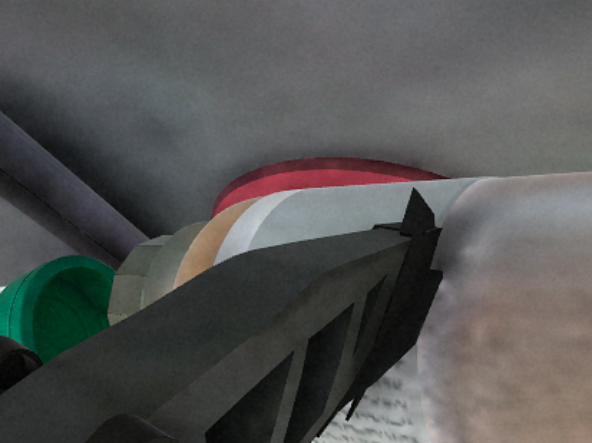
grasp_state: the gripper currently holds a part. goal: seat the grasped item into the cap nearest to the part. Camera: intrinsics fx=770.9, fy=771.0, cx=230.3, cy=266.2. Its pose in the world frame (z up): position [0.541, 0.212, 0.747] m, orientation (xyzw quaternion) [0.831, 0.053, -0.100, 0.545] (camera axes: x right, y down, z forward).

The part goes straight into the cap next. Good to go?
Not yet. Tilt the part's tail end 14° up in the image and 5° farther from the camera, pivoting on its leading end. Shift the part 5.9 mm closer to the camera. Then push it straight in.
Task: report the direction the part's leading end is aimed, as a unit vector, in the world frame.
[-0.79, -0.60, -0.12]
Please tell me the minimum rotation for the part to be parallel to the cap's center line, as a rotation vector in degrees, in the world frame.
[-9, 11, 5]
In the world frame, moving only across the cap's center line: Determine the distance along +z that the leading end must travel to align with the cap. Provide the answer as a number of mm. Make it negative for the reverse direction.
3.6
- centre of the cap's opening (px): [88, 330]
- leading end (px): [164, 307]
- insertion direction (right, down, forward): [-0.73, 0.24, 0.64]
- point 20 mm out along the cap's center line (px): [139, 315]
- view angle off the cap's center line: 39°
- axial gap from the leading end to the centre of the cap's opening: 23.0 mm
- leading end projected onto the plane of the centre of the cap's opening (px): [105, 324]
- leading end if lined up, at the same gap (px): [148, 313]
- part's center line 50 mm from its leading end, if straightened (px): [331, 256]
